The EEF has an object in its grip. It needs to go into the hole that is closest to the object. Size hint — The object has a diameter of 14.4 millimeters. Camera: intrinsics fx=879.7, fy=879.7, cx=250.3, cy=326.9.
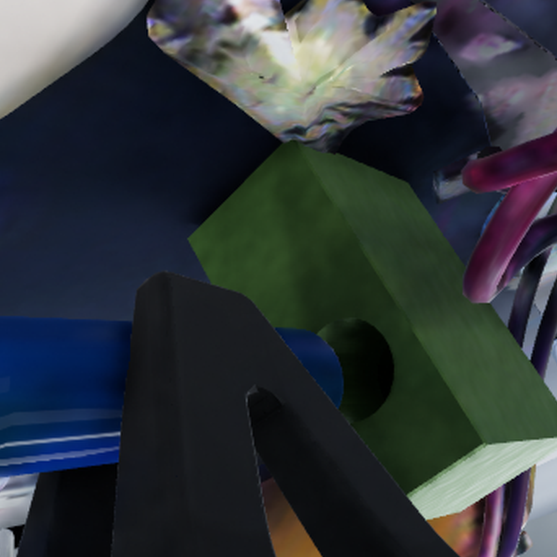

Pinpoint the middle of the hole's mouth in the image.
(347,370)
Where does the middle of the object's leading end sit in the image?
(303,382)
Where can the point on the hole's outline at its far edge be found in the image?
(303,368)
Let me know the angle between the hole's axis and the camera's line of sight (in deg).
31°
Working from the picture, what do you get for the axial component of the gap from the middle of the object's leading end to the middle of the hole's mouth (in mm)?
12.5 mm
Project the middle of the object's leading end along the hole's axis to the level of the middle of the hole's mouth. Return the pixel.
(352,384)
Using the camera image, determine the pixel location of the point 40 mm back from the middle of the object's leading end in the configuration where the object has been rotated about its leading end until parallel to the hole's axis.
(68,376)
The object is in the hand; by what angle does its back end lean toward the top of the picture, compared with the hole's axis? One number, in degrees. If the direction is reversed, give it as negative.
-2
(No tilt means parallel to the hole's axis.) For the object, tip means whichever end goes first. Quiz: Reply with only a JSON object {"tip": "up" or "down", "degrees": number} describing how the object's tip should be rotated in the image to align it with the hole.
{"tip": "down", "degrees": 2}
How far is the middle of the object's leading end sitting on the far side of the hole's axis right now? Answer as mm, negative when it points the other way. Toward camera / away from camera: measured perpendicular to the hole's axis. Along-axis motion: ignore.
-0.9
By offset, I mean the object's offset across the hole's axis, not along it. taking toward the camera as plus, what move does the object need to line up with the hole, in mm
-0.9 mm
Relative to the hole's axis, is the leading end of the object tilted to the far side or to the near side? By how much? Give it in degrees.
near side, 1°
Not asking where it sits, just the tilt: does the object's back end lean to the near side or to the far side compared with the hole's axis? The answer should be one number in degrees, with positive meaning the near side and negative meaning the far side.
-1
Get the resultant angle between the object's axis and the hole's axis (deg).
2°
